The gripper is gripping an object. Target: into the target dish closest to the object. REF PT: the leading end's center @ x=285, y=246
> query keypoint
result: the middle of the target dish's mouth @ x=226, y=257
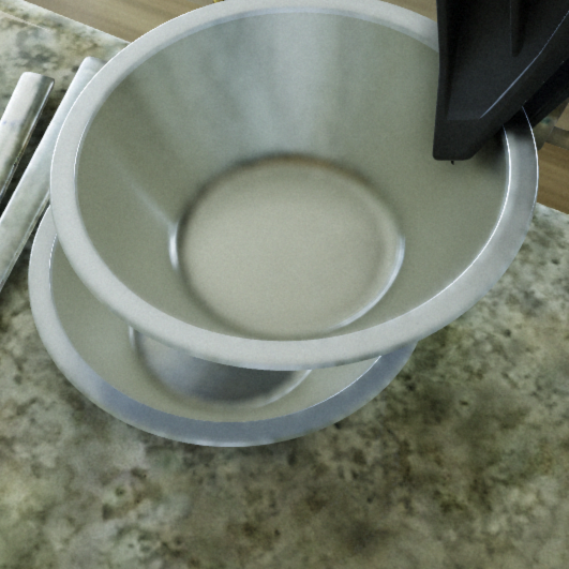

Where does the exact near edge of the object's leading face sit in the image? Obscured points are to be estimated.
x=281, y=342
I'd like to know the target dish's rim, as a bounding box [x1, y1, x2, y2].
[48, 127, 409, 421]
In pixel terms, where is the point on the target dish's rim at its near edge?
x=212, y=421
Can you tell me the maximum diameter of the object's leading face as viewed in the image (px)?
221 px
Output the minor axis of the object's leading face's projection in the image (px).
179 px
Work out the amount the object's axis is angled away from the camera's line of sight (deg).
35 degrees
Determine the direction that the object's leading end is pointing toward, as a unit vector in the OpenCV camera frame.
[0.13, 0.51, 0.85]
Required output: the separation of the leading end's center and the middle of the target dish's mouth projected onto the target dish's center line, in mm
8.6 mm
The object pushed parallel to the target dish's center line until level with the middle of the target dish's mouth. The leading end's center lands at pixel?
x=283, y=261
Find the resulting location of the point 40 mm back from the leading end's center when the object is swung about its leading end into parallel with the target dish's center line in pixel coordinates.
x=293, y=167
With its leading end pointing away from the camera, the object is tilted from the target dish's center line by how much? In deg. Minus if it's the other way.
+2
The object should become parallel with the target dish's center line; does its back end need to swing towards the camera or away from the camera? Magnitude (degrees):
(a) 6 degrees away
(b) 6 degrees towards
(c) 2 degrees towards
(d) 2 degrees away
d
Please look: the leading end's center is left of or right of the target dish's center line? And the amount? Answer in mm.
Right, 19.9 mm
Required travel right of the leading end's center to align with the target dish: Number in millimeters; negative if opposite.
-19.9
